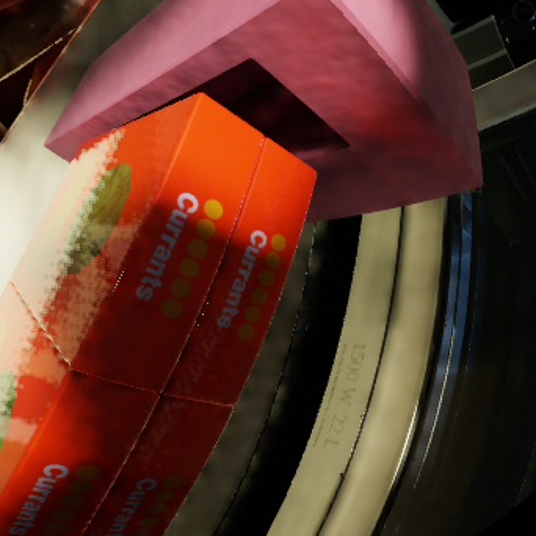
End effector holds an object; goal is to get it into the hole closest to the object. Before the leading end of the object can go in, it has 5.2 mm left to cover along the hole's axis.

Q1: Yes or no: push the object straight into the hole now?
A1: No. Tilt the object's back end 2 degrees to the right and 6 degrees toward the viewer, pivoting on its leading end. Roll it 3 degrees clockwise, as seen from its back end. Move the object 5.6 mm to the right and 0.9 mm toward the viewer. Then guide it straight in.
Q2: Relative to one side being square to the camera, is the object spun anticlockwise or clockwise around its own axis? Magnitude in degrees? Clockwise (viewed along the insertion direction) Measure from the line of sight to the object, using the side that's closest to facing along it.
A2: 25 degrees clockwise
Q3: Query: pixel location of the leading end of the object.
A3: [175, 156]
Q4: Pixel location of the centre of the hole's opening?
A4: [200, 145]
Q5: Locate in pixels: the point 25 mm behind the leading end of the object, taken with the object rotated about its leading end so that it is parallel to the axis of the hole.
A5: [143, 237]
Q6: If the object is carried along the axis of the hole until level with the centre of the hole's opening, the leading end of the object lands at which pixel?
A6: [181, 140]
